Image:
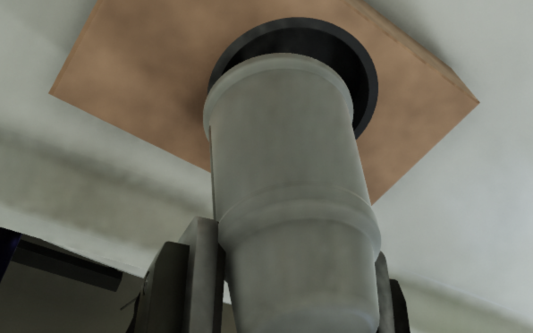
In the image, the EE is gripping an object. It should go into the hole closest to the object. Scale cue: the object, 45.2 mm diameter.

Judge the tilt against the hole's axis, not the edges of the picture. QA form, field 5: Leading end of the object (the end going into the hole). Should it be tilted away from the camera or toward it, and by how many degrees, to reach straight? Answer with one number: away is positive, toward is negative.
7.8°
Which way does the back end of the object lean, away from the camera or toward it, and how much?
Away from the camera, 7.8 degrees.
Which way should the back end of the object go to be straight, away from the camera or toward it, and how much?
Toward the camera, 7.8 degrees.
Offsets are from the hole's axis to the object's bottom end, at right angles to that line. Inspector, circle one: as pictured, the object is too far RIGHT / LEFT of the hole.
Left
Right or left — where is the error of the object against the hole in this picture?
Left
